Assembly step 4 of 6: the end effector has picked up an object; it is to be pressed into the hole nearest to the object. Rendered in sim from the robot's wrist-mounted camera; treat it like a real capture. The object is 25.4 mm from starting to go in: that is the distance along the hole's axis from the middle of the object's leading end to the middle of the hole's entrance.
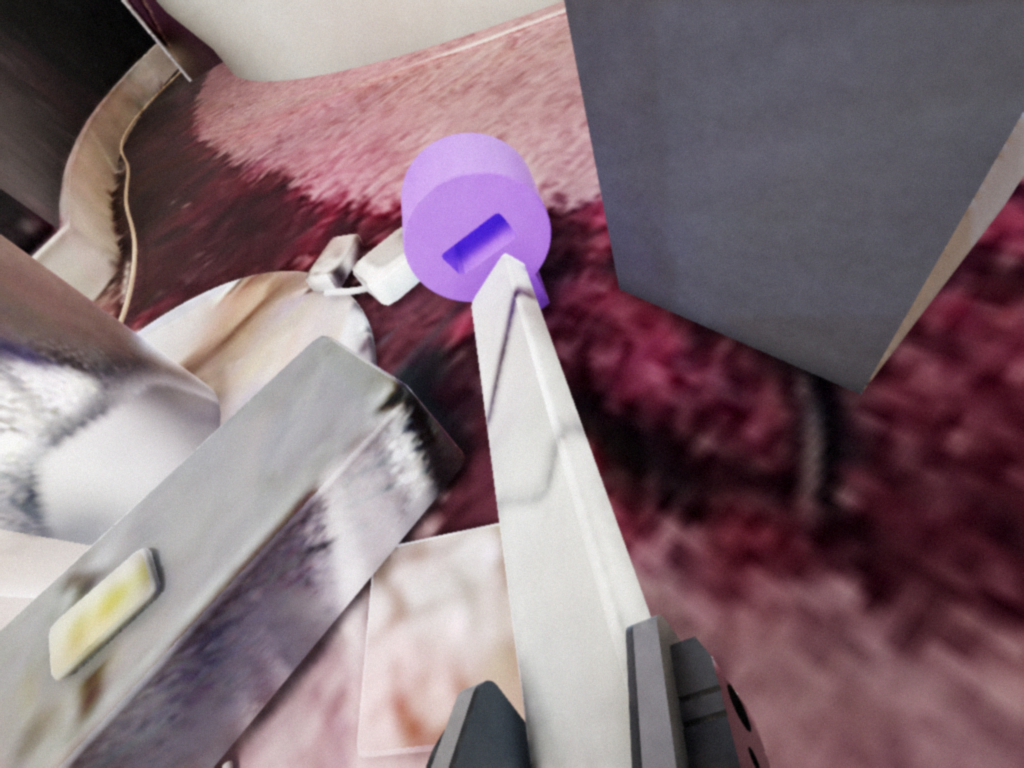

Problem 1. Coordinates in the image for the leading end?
[496, 282]
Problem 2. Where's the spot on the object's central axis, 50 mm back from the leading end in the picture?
[508, 333]
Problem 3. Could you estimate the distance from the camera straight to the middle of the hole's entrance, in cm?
26.3 cm
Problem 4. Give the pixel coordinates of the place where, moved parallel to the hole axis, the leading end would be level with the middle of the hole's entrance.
[490, 255]
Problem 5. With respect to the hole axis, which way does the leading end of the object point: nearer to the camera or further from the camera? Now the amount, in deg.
further, 12°
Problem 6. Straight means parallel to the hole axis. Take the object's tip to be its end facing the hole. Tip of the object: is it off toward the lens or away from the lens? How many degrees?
Away from the lens, 12°
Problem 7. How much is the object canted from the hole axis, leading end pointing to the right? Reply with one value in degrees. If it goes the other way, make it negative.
0
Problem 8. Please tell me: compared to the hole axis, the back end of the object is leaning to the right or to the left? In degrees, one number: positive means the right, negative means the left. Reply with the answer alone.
0
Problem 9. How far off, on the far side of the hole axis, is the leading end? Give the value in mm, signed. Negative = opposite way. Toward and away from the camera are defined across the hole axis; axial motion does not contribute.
7.7
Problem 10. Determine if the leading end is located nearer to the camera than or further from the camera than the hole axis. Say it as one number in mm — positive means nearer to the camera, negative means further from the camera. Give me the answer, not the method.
-7.7
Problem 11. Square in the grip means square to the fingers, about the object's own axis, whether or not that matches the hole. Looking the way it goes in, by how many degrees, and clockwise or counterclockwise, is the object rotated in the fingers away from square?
It's rotated 20° counterclockwise away from square.
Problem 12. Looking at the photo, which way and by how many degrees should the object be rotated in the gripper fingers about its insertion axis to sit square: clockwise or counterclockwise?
clockwise, 20°
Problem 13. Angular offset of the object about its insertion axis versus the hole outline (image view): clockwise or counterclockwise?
counterclockwise
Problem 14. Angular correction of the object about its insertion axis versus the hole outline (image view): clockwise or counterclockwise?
clockwise
